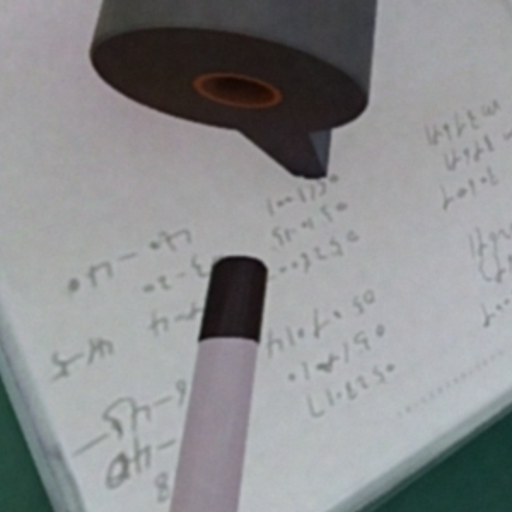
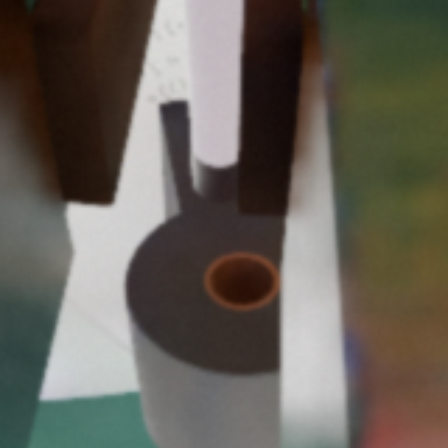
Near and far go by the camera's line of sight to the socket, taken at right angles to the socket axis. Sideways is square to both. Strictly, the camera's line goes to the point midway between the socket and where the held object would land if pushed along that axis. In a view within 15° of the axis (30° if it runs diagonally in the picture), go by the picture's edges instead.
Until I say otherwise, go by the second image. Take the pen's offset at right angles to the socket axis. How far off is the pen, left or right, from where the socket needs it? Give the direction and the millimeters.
4.3 mm left
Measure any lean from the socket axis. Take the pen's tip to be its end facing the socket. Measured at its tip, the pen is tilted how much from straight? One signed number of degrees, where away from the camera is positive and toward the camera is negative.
+13°
